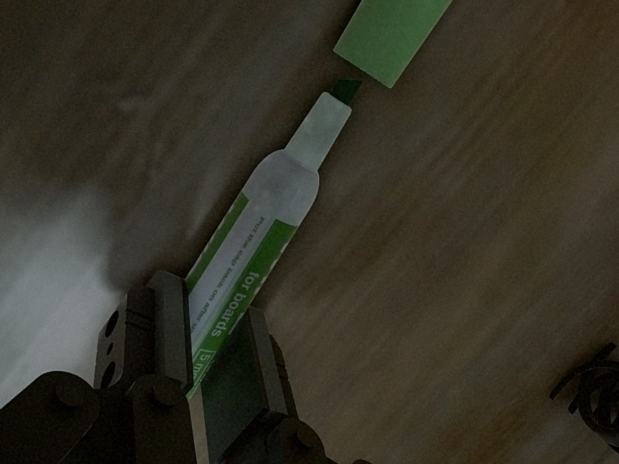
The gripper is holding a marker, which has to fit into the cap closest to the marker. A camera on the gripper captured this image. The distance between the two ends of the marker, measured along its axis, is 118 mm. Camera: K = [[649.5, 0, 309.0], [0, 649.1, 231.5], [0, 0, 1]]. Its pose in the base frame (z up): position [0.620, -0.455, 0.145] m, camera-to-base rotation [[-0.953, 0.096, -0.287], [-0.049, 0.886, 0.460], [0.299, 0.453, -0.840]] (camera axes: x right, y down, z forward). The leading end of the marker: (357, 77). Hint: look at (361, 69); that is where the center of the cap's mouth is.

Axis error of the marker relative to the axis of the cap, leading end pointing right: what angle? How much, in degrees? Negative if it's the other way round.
0
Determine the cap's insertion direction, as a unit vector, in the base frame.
[-0.52, -0.86, 0.00]
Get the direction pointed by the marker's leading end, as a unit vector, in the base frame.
[-0.53, -0.85, -0.03]
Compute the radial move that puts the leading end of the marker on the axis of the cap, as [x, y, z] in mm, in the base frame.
[0.8, -0.5, 1.8]
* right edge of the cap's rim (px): (386, 86)
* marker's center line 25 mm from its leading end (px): (299, 169)
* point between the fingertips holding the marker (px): (193, 332)
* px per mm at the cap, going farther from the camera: 0.0
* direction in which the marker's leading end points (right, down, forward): [0.53, -0.82, -0.22]
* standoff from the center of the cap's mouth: 0.0020 m
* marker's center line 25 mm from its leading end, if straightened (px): (299, 168)
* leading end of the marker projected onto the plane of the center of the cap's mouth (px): (362, 70)
